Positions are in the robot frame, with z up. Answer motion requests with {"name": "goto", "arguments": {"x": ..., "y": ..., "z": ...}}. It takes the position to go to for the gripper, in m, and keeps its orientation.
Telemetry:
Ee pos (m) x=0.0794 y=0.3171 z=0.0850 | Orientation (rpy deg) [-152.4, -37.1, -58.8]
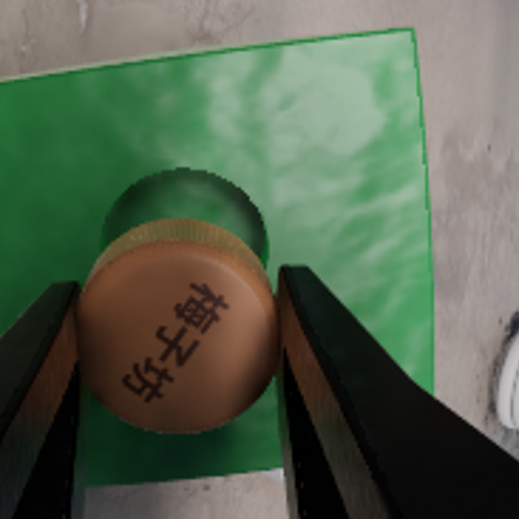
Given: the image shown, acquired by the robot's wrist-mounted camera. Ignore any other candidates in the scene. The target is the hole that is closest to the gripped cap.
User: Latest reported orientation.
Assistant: [-152.4, -37.1, -58.8]
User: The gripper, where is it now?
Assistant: x=0.0794 y=0.3171 z=0.0850
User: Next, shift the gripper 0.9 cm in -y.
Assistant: {"name": "goto", "arguments": {"x": 0.0794, "y": 0.3081, "z": 0.0850}}
